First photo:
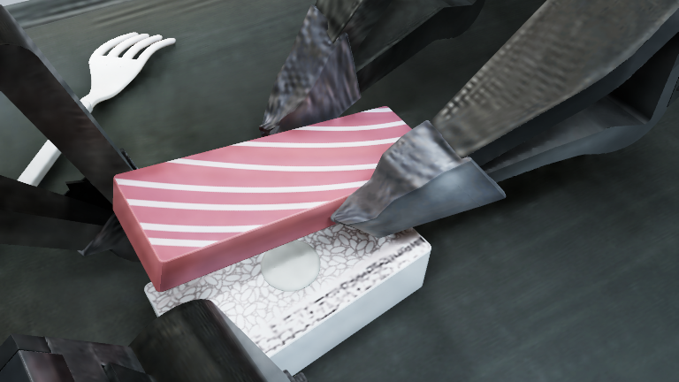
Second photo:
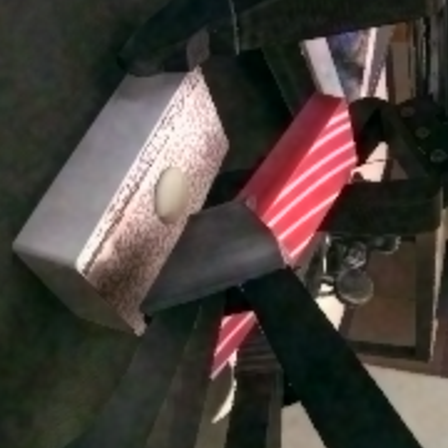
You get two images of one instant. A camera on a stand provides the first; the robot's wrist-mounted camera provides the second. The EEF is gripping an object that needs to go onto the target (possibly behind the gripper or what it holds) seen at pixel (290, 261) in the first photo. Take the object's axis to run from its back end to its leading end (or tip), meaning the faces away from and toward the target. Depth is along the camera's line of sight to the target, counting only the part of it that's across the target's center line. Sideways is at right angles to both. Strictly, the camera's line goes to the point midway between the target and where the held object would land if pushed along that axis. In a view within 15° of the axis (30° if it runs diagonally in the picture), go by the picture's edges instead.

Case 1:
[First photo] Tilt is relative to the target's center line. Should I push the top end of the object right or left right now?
Left
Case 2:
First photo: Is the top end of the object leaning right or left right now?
Right
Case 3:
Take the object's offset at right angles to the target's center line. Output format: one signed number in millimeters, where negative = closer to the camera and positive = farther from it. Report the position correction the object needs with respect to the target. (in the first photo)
-4.4
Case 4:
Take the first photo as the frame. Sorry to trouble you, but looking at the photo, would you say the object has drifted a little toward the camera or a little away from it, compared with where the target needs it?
away
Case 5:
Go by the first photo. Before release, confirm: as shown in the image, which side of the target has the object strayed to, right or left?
Right
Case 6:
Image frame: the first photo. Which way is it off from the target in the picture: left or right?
Right
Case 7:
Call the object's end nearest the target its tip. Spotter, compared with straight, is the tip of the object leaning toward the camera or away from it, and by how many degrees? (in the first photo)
Toward the camera, 5.2°
